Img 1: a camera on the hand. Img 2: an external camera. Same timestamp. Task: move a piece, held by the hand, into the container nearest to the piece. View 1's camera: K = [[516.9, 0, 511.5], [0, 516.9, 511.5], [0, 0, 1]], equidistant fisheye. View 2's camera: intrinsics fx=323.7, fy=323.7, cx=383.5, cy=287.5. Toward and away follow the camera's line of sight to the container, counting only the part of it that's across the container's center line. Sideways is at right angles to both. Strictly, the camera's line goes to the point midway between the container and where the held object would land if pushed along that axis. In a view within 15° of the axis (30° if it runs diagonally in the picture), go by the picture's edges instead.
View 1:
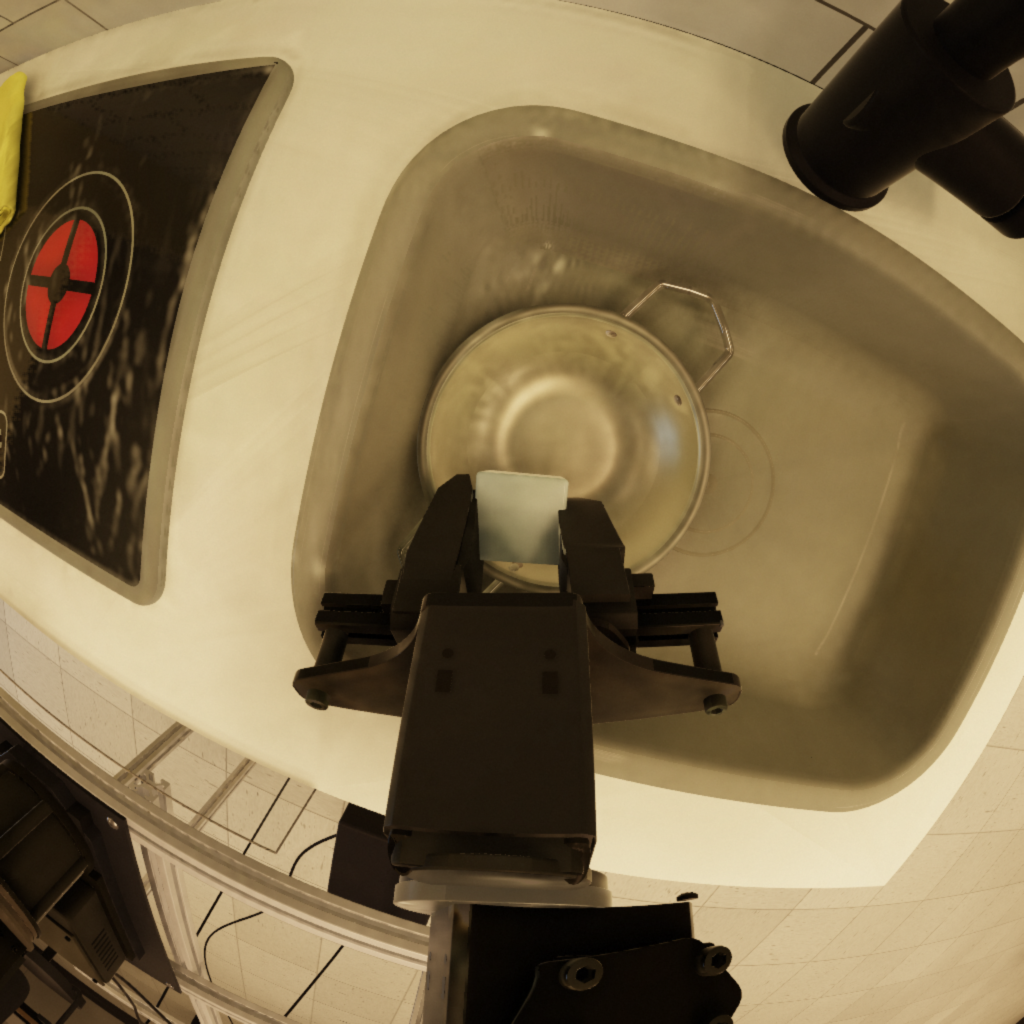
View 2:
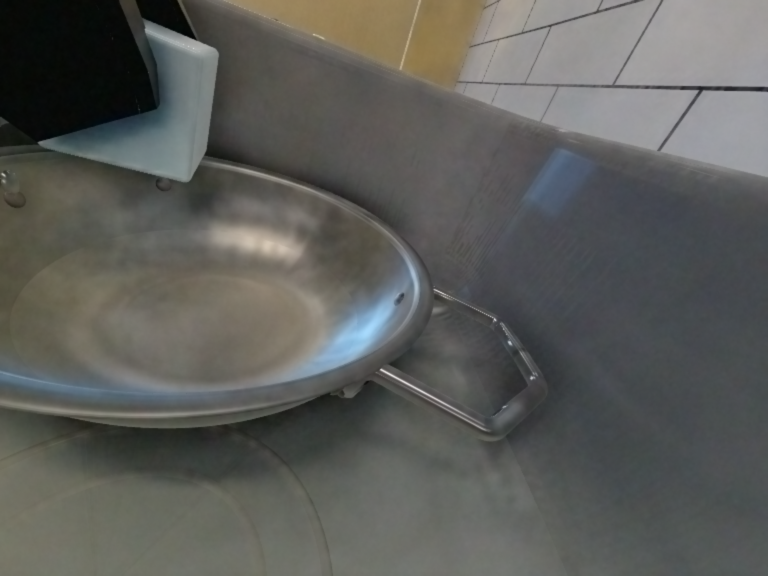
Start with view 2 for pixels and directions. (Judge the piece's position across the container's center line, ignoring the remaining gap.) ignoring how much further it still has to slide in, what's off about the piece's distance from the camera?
it's too far
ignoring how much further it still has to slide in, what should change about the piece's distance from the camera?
make it closer
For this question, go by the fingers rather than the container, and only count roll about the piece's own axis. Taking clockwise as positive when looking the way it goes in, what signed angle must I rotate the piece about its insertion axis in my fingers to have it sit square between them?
-5°
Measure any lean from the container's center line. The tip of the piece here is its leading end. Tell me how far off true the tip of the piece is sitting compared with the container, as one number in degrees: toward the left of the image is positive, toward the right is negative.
4°
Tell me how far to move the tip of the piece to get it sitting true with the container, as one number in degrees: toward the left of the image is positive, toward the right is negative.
-4°
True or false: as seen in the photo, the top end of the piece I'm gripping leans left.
False
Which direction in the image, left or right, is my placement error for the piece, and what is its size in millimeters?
Left, 16.7 mm
